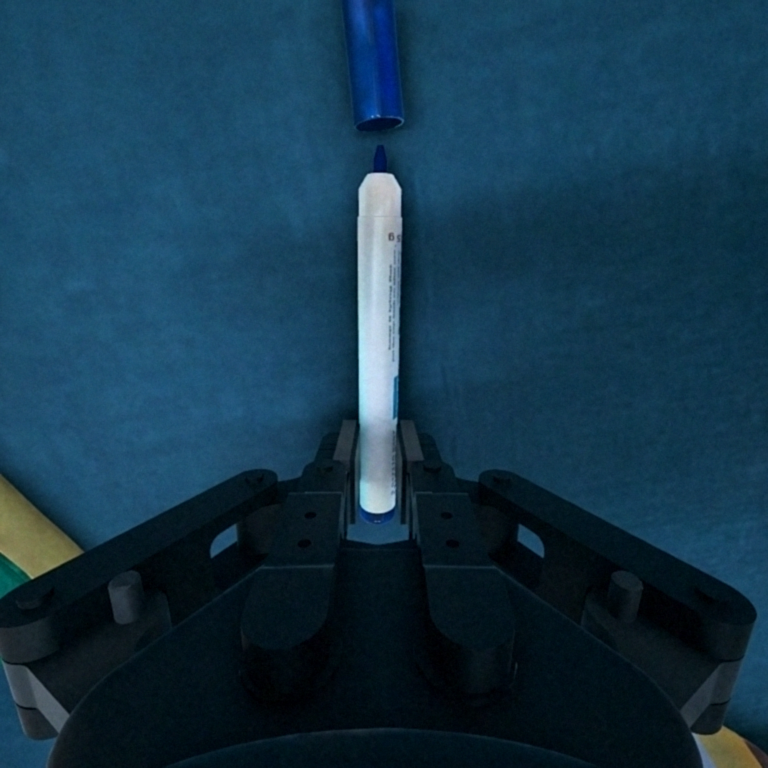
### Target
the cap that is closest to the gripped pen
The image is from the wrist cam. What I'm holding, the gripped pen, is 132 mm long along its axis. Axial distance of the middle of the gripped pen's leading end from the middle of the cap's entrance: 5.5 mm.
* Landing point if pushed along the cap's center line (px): (378, 124)
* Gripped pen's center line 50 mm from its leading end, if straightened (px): (396, 311)

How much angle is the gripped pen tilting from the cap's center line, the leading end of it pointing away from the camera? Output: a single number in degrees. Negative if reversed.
0

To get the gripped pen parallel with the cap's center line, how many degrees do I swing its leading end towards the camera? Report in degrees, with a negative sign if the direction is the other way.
0

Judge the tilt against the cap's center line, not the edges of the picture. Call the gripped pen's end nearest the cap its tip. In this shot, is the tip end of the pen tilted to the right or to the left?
It's tilted to the right.

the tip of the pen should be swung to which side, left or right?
left
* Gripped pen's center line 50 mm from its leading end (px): (379, 312)
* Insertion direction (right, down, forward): [-0.11, -0.94, -0.32]
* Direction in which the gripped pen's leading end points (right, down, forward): [0.01, -0.95, -0.32]
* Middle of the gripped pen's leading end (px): (380, 145)
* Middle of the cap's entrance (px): (379, 124)
